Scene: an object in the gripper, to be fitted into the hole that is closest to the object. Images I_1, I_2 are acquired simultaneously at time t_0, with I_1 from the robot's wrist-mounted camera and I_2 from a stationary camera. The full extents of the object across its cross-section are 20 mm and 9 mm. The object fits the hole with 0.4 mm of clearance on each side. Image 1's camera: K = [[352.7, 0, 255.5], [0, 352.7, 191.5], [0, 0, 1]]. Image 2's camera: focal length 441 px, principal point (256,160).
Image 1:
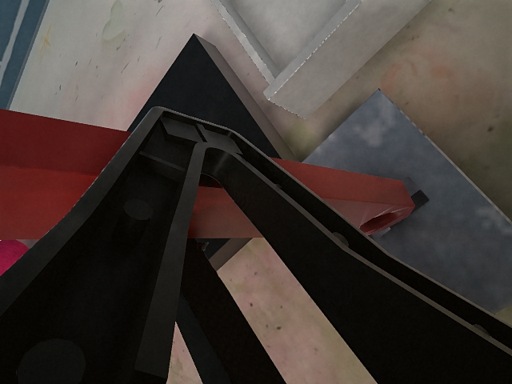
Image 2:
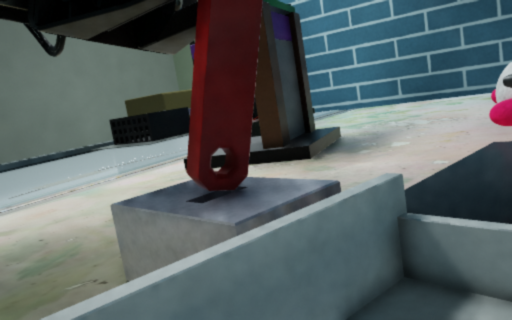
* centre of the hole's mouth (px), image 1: (391,208)
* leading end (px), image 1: (390,210)
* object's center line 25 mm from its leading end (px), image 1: (340,206)
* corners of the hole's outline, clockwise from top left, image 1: (357,216), (408,175), (430,199), (375,240)
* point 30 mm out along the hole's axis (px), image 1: (356,202)
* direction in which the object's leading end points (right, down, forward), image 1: [0.78, 0.07, 0.62]
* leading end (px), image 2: (216,188)
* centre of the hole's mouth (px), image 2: (217,194)
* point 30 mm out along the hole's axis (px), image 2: (202,109)
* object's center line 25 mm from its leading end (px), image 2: (221,117)
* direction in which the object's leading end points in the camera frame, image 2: [-0.09, 0.99, 0.12]
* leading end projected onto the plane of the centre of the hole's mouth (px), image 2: (217,193)
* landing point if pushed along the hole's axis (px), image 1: (391,210)
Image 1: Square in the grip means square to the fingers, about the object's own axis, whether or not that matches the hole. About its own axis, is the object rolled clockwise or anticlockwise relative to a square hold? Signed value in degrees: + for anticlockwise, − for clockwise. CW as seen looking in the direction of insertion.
-15.0
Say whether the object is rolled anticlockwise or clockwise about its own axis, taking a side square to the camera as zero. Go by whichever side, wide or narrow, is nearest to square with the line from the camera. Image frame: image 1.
anticlockwise
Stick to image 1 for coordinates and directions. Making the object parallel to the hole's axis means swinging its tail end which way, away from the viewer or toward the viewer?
toward
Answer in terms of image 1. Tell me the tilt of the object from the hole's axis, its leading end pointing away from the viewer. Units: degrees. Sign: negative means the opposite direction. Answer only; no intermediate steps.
-14.0
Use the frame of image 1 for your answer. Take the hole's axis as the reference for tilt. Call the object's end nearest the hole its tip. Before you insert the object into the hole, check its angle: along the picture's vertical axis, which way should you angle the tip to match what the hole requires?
Down
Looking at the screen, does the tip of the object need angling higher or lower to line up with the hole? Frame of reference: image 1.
Lower
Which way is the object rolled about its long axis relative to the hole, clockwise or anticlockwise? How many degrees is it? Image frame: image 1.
clockwise, 9.6 degrees
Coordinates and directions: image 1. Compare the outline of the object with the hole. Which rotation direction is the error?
Clockwise
